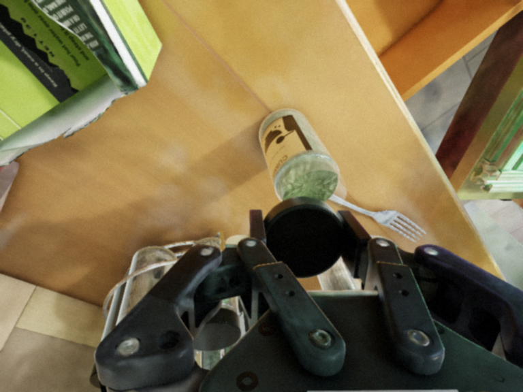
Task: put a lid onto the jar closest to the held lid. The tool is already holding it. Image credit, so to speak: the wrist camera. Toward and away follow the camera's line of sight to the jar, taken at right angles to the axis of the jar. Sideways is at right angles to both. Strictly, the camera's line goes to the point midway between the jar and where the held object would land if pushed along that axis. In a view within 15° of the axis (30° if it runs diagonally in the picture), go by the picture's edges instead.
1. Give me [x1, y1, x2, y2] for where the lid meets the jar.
[190, 120, 360, 290]
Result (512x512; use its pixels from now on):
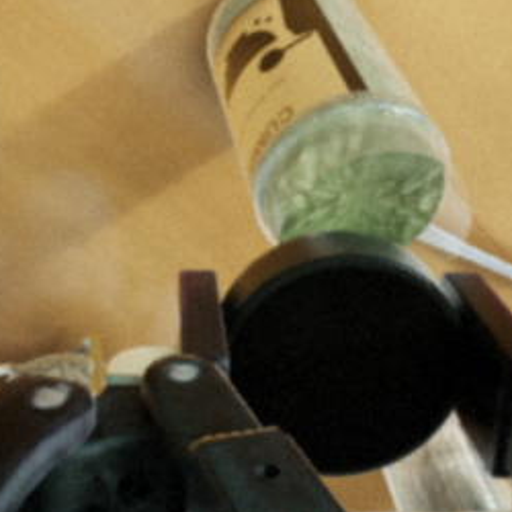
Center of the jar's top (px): (358, 200)
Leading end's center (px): (331, 340)
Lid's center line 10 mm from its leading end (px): (340, 367)
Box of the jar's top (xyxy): [272, 123, 444, 268]
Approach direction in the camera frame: [-0.15, -0.61, 0.78]
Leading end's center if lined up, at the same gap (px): (402, 293)
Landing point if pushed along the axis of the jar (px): (297, 244)
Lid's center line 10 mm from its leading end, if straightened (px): (345, 379)

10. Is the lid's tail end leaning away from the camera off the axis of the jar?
No

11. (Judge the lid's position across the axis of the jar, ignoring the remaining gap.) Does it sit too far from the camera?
Yes.

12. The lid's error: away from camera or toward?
Away from the camera.
